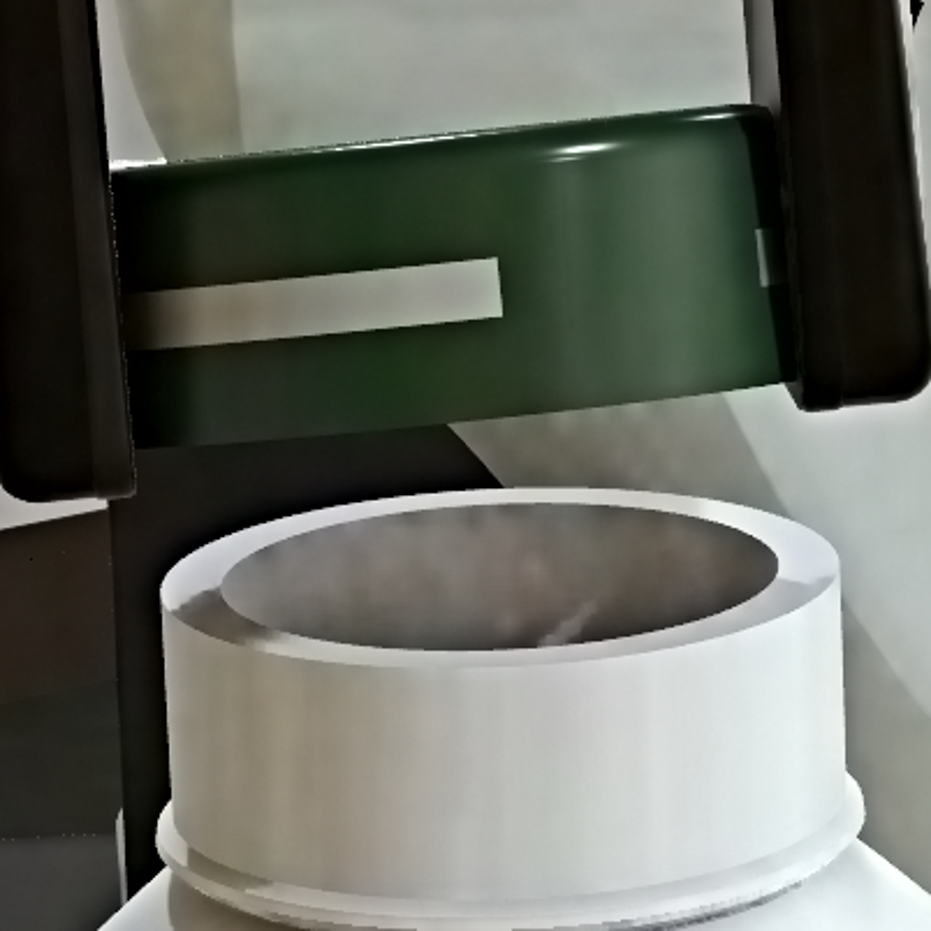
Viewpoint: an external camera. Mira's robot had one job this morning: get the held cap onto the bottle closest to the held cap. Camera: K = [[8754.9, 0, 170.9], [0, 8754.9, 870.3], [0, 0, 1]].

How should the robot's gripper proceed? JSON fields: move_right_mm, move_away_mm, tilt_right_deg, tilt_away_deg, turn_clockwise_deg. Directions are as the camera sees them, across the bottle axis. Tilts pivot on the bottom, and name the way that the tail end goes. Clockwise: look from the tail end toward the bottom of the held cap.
{"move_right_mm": 1.6, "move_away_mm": 3.5, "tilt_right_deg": 3, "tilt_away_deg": -13, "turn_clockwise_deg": 0}
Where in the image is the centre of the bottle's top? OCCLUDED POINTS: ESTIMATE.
[499, 574]
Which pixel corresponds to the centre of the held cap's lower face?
[462, 411]
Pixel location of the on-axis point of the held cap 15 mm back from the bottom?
[435, 138]
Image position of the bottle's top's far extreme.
[495, 488]
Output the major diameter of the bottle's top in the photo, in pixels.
675 px
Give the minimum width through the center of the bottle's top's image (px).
177 px
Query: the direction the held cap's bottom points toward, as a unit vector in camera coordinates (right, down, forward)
[0.10, 0.99, 0.08]
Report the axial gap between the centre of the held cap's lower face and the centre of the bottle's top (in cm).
1.03 cm
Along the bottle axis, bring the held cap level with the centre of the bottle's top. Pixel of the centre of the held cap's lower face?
[470, 592]
